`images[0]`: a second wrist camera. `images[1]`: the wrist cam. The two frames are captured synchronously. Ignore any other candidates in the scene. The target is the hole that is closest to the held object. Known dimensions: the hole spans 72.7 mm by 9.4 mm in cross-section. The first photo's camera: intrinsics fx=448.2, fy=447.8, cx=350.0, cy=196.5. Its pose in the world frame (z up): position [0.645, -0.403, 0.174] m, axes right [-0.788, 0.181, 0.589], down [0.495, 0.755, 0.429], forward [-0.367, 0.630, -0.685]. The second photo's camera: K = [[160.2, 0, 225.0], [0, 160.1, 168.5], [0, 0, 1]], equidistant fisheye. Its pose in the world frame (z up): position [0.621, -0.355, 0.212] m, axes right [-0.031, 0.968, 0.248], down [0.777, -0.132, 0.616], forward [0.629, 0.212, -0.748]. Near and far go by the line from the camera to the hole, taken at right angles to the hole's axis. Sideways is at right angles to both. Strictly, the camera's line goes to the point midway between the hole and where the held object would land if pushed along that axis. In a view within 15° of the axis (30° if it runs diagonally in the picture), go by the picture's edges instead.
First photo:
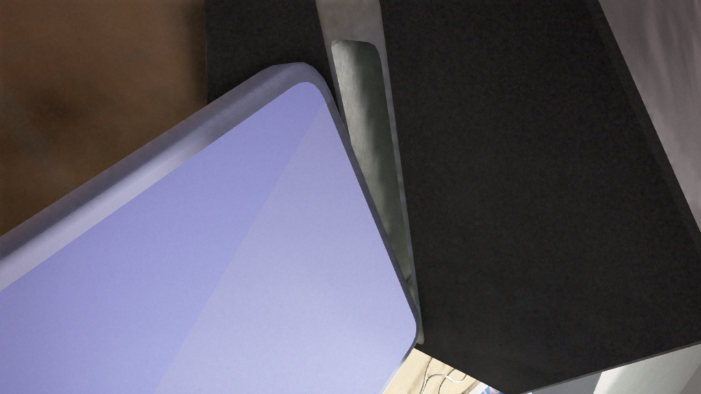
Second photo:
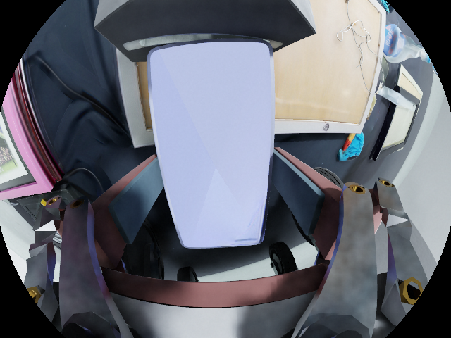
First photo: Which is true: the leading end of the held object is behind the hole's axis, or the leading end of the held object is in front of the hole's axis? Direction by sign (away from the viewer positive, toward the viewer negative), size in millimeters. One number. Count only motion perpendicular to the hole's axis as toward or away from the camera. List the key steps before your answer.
The first photo: leading end at (368, 214), hole at (383, 213)
The second photo: leading end at (208, 40), hole at (207, 37)
Let g be the gap along the axis, d the offset away from the first photo's camera, and s the offset to the right in the first photo
s ≈ -2.3 mm
In the first photo it looks 2.2 mm out along the axis: 0.82 g + 0.58 d + 0.01 s = 2.2
In the second photo it looks 0.7 mm across the axis (right is positive): 0.71 d + 0.71 s = 0.7
Solving: g = 0.4 mm, d = 3.3 mm
So: 3.3

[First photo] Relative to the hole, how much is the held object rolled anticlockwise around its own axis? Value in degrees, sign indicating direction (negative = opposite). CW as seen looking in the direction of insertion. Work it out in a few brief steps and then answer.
Across its leading end, its midline runs from (305, 62) to (412, 319)
Matched to the hole, that would run from (335, 63) to (388, 309)
So it's rolled about 12° anticlockwise
So: 12

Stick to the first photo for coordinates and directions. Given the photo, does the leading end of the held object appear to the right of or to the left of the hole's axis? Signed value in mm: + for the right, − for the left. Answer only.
-2.3

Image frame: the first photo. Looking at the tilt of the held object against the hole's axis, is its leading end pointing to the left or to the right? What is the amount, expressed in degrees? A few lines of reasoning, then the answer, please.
Leading end at (368, 214)
30 mm back along its center line: (269, 321)
If it were straight, that would be at (273, 322)
The difference has a component of 4.0 px to the left
At about 5.76 px/mm, that's 4.0 / 5.76 = 0.7 mm
Its back end leans asin(0.7 / 30) = 1° that way, so its leading end points to the right
So: Right, 1 degree

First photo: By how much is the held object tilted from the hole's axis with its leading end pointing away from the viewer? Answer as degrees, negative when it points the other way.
-1

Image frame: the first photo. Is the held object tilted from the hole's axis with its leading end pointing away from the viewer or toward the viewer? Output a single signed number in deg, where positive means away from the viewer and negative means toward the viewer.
-1
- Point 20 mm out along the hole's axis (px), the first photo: (324, 283)
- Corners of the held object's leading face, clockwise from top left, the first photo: (289, 64), (322, 60), (426, 325), (398, 314)
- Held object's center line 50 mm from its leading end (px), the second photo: (212, 123)
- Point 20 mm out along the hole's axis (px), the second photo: (208, 69)
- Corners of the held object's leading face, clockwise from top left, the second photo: (149, 47), (269, 39), (265, 43), (154, 51)
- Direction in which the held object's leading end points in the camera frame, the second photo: [-0.04, -0.91, -0.40]
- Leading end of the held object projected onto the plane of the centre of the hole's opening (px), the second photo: (208, 40)
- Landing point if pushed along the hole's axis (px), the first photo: (369, 213)

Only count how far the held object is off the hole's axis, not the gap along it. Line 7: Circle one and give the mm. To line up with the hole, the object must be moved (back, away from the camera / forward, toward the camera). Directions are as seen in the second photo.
Forward, toward the camera, 4.0 mm

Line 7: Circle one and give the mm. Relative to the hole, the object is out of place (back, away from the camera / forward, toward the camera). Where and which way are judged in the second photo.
Back, away from the camera, 4.0 mm
